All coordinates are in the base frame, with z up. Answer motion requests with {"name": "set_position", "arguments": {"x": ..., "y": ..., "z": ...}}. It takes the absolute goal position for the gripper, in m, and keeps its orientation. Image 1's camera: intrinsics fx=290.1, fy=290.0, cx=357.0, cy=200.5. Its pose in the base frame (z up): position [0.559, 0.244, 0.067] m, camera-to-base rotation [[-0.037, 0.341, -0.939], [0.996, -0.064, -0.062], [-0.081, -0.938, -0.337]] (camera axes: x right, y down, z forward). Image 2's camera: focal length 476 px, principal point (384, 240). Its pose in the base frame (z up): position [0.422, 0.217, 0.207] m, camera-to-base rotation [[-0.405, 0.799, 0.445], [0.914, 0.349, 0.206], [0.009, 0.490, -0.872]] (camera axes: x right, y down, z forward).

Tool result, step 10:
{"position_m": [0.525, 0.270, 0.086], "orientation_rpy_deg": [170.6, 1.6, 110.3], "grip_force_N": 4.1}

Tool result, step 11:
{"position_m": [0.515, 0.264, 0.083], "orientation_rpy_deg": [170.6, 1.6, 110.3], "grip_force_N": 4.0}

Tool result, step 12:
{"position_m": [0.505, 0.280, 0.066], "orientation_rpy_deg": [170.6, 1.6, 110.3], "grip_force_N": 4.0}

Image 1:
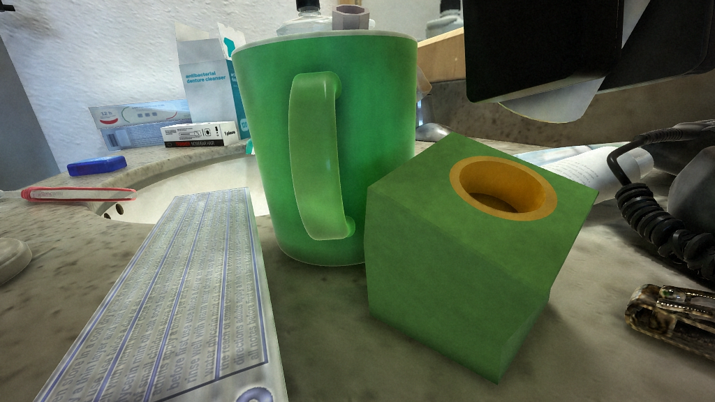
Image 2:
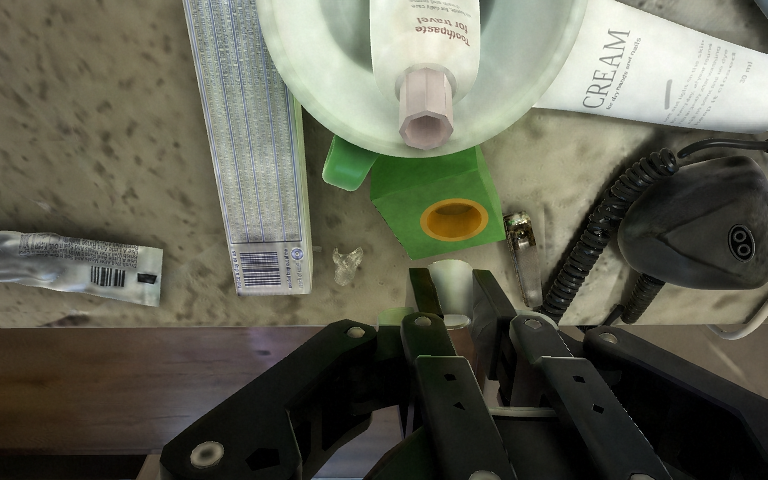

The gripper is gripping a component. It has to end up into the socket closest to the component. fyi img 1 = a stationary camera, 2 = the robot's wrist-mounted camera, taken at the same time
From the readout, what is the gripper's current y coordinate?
0.280 m
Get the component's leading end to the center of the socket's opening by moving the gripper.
{"name": "set_position", "arguments": {"x": 0.494, "y": 0.280, "z": 0.046}}
